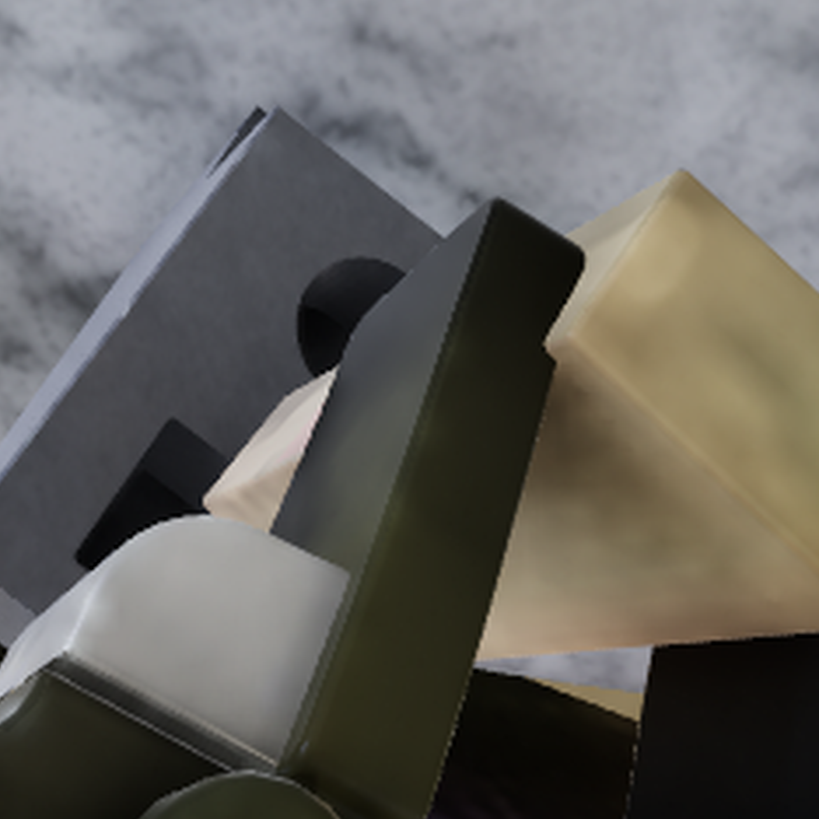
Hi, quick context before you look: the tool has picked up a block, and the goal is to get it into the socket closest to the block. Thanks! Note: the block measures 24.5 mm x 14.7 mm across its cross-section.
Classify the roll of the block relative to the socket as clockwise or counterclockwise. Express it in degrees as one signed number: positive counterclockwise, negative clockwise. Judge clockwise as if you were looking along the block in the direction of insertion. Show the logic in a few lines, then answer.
Across its leading end, its midline runs from (243, 447) to (420, 611)
Matched to the socket, that would run from (237, 456) to (426, 601)
So it's rolled about 5° clockwise
Answer: -5
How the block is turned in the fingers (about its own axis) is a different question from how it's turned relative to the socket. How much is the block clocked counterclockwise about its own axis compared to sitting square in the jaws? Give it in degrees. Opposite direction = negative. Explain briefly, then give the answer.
Across its leading end, its midline runs from (243, 447) to (420, 611)
Square in the fingers, that would run from (229, 469) to (432, 588)
So it's rolled about 12° clockwise
Answer: -12
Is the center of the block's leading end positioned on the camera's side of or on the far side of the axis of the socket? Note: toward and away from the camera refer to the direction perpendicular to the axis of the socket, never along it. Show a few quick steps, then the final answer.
Leading end at (332, 529), socket at (223, 561)
Gap along the axis ≈ 27.1 mm
Pushed straight in, it lands at (246, 555)
Its miss has a component of 23.8 px away from the camera
Scale that way ≈ 8.21 px/mm
Offset = 23.8 / 8.21 = 2.9 mm
Answer: far side
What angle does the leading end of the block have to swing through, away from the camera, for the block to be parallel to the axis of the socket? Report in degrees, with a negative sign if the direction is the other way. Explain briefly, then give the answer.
Leading end at (332, 529)
50 mm back along its center line: (577, 451)
If it were straight, that would be at (585, 451)
The difference has a component of 8.1 px towards the camera
At about 11.71 px/mm, that's 8.1 / 11.71 = 0.7 mm
Its tail end leans asin(0.7 / 50) = 1° that way, so its leading end points away from the camera
Answer: -1
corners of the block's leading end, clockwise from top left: (286, 393), (459, 553), (379, 671), (198, 503)
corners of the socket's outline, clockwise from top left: (171, 415), (365, 565), (279, 715), (71, 558)
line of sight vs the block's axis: 22 deg
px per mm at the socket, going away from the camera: 8.3
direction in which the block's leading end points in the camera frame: [-0.35, 0.37, 0.86]
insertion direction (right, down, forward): [-0.36, 0.37, 0.85]
